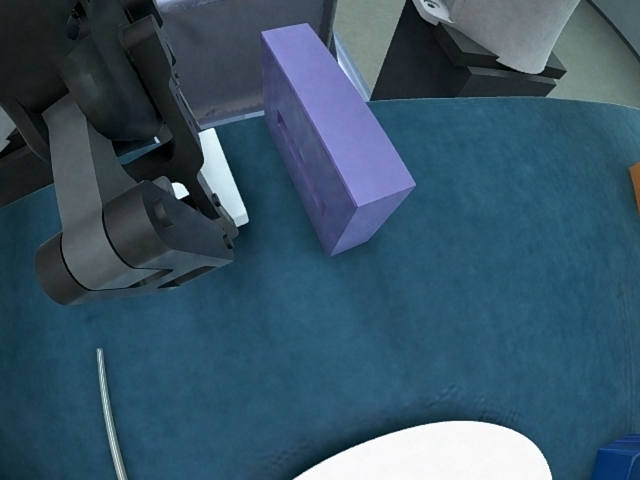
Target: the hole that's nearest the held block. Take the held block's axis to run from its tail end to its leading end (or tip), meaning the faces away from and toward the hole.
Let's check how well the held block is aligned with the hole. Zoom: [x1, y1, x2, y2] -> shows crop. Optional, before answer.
[150, 60, 390, 300]
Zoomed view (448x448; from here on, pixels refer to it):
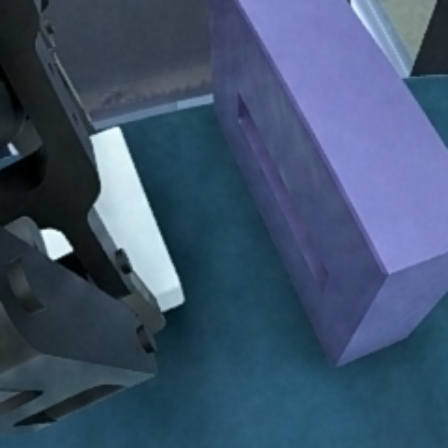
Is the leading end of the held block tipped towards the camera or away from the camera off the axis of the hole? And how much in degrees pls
2 deg away
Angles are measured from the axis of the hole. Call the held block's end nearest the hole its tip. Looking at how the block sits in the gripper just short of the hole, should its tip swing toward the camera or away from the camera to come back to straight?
Its tip should swing 2° toward the camera.
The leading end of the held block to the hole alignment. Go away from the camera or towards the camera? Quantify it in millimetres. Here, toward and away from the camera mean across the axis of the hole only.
23.0 mm towards
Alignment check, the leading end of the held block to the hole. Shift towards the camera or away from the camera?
Towards
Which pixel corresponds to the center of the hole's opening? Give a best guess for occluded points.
[278, 186]
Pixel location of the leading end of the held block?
[149, 209]
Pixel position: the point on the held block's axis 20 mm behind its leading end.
[82, 235]
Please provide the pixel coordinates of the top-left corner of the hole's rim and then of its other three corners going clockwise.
[237, 89], [329, 274], [322, 295], [238, 119]
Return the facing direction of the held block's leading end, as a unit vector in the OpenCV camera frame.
[0.90, -0.37, 0.24]
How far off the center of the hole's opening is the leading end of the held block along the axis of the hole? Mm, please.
31.2 mm
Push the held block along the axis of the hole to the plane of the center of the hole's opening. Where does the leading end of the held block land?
[253, 172]
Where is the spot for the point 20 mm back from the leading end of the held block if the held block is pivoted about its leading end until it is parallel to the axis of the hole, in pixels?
[82, 234]
